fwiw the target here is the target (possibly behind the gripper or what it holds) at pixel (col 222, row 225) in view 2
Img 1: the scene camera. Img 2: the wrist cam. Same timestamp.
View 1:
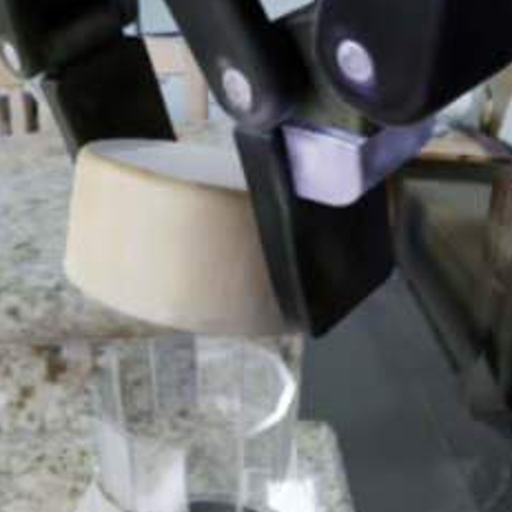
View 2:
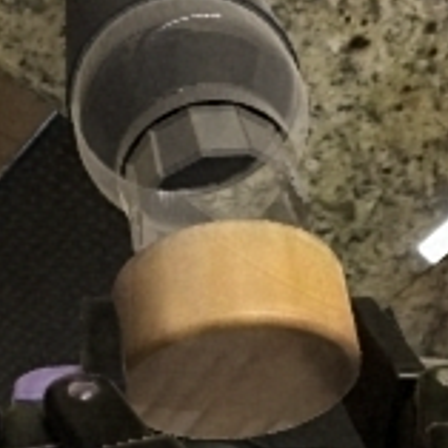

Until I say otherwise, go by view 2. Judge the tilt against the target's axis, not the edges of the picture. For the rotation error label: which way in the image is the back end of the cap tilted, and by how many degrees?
Left, 5.7°

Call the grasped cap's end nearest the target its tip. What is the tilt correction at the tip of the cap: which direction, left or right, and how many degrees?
Left, 5.7°

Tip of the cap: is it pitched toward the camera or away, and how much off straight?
Toward, 12.8°

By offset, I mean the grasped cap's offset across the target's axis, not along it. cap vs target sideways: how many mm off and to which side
2.8 mm, left

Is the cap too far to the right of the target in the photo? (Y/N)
N
